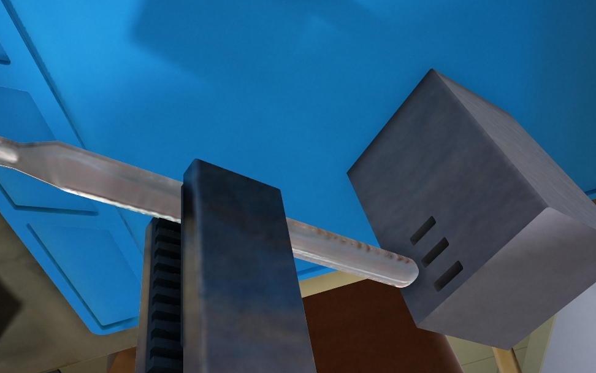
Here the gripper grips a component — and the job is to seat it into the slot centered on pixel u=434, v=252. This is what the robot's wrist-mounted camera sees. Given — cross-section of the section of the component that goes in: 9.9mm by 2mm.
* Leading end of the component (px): [414, 277]
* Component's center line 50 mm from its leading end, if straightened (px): [280, 235]
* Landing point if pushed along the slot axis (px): [421, 279]
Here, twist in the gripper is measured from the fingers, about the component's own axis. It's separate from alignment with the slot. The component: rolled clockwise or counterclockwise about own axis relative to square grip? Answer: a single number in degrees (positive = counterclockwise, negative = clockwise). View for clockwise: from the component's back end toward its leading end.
19
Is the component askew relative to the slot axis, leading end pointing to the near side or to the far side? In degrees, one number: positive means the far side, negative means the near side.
1
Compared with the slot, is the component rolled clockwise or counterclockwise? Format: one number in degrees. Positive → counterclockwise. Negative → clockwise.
12
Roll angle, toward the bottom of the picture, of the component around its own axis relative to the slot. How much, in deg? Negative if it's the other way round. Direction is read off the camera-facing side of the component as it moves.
-12
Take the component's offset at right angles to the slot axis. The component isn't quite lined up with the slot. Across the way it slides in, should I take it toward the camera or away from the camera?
toward
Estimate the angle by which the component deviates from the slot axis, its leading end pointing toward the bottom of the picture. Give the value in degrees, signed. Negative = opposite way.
0
